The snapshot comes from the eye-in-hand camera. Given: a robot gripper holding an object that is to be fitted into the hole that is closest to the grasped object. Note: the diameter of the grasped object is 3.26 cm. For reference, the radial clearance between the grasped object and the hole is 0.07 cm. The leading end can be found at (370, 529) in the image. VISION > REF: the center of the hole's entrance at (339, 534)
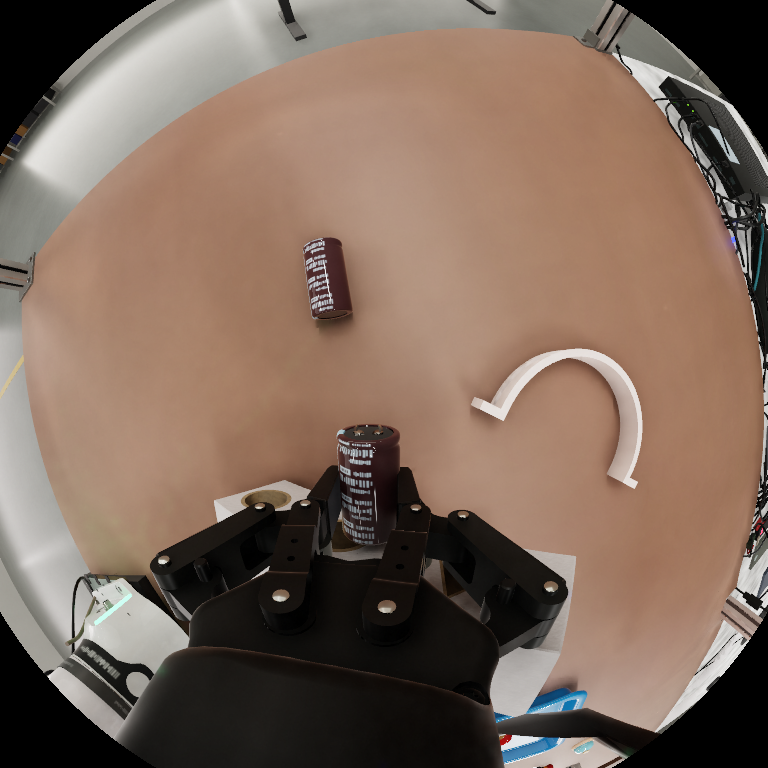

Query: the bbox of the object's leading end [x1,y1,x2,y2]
[343, 514, 398, 546]

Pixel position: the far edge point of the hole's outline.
(340, 521)

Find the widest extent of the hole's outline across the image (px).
56

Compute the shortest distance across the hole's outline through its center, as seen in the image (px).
28

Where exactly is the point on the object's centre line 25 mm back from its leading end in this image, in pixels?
(369, 493)

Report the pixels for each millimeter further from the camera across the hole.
0.8

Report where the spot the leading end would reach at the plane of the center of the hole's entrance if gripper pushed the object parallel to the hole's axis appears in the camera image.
(371, 538)

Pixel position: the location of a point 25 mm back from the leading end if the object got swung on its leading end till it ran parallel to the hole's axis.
(370, 491)

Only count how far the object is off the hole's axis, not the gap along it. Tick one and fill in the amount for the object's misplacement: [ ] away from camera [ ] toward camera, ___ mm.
Toward camera, 6.1 mm

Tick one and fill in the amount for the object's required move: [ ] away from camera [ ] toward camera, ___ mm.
Away from camera, 6.1 mm

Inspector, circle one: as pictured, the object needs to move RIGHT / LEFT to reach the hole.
Left

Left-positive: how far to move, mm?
18.5 mm

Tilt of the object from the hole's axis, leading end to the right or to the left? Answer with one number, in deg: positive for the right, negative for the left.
1

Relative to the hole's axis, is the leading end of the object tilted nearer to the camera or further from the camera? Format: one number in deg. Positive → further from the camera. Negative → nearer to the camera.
6

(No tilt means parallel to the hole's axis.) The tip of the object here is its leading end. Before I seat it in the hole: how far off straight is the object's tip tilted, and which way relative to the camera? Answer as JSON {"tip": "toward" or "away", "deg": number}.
{"tip": "away", "deg": 6}
